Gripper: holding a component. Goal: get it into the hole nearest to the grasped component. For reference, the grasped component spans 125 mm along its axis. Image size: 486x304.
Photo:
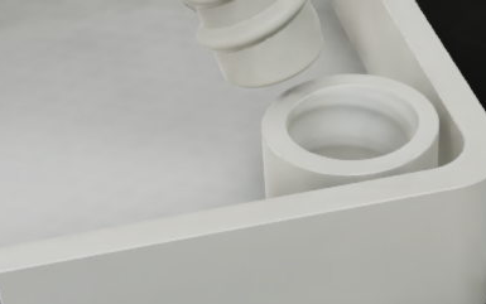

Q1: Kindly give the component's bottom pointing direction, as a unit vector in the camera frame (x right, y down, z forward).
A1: [0.30, 0.77, 0.57]

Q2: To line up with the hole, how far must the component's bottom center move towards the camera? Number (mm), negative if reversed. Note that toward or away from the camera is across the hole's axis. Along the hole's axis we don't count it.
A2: 14

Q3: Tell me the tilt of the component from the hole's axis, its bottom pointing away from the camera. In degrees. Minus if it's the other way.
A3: -3.7

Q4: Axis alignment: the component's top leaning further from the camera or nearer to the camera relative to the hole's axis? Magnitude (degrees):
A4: 3.7° further

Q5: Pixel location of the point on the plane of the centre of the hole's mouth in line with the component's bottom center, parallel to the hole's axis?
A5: (276, 82)

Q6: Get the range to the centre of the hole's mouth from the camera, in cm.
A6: 25.8 cm

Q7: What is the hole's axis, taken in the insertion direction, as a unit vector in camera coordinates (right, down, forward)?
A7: [0.03, 0.77, 0.64]

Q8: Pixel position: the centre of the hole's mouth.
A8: (352, 121)

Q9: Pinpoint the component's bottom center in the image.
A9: (274, 61)

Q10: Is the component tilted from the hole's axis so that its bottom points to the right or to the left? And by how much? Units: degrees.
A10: 15.8° right

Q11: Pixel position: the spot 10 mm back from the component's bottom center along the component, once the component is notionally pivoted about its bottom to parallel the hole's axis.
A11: (272, 15)
